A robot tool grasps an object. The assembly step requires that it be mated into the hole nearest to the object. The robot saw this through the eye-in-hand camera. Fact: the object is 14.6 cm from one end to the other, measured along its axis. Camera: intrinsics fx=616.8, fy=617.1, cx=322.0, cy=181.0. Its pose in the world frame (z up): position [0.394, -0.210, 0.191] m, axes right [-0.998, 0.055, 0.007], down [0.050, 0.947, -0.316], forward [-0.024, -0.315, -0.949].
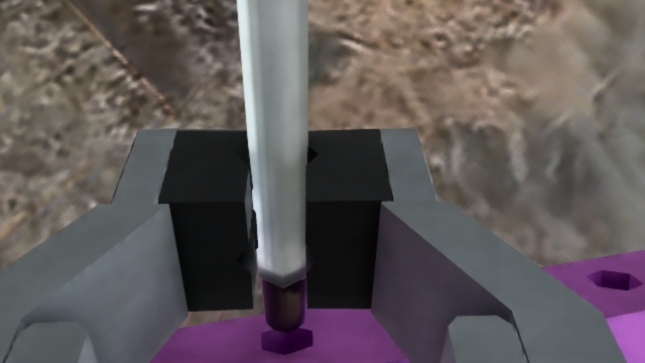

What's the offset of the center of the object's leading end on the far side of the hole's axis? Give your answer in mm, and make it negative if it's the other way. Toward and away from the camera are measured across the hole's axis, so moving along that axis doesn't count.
0
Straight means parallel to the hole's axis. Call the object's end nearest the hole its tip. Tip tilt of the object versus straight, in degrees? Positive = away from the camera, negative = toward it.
+27.3°
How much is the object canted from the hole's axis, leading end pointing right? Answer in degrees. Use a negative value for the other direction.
-0.8
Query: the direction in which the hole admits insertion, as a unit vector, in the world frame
[0.00, 0.85, -0.53]
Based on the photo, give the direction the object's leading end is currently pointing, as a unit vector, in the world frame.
[0.04, 0.51, -0.86]
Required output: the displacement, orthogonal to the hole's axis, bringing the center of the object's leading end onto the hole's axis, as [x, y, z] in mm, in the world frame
[0.1, 0.1, 0.1]
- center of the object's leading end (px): (285, 318)
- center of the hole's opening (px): (286, 339)
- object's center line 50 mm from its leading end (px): (275, 44)
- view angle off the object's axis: 36.5 deg
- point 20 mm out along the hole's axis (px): (278, 224)
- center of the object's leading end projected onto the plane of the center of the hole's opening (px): (286, 338)
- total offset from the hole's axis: 0 mm
